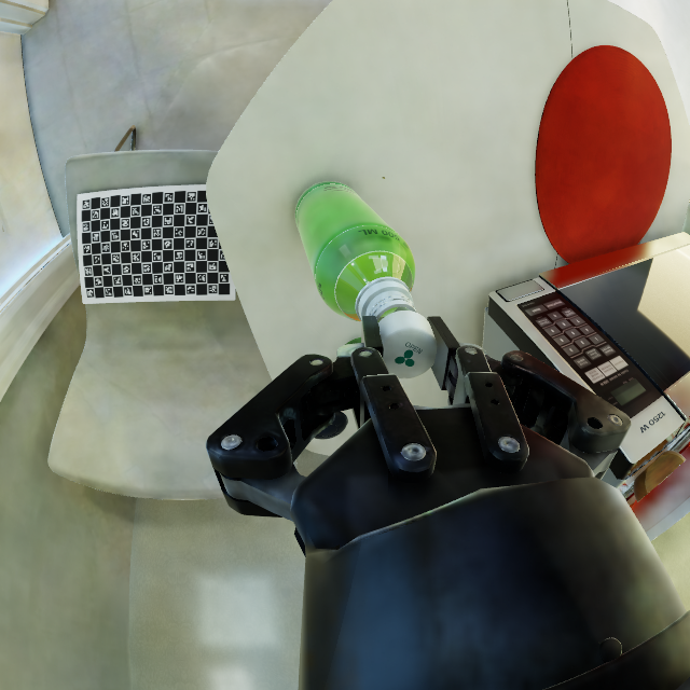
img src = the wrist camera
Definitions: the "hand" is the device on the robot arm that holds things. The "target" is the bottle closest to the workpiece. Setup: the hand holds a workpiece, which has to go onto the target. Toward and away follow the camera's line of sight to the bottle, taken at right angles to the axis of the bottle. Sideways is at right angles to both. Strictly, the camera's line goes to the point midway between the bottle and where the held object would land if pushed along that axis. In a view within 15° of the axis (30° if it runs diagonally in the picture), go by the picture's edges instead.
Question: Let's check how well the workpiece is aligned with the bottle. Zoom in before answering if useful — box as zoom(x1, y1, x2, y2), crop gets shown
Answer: zoom(350, 280, 460, 390)
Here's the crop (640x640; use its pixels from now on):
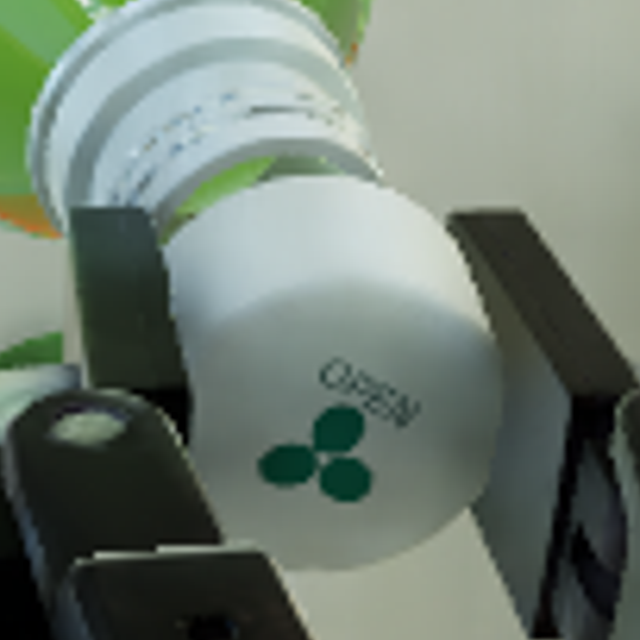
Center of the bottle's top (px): (265, 255)
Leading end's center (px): (302, 321)
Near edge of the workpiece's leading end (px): (230, 187)
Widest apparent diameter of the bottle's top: 282 px
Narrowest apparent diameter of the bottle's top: 213 px
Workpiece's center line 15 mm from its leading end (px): (328, 420)
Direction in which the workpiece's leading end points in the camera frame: [0.00, -0.55, 0.83]
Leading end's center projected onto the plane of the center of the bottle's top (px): (279, 281)
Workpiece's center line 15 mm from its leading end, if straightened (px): (365, 431)
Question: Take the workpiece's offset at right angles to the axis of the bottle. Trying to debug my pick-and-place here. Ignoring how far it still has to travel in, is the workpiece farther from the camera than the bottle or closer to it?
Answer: Farther
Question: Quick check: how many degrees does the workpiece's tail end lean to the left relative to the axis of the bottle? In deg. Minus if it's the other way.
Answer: 8
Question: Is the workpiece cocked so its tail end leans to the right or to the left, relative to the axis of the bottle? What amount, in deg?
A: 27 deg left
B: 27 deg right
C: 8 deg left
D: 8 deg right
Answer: C
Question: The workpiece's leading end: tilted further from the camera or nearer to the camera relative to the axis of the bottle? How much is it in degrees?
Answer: Further, 11 deg
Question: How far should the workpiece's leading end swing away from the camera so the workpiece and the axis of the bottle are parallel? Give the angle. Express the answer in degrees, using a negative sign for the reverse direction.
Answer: -11
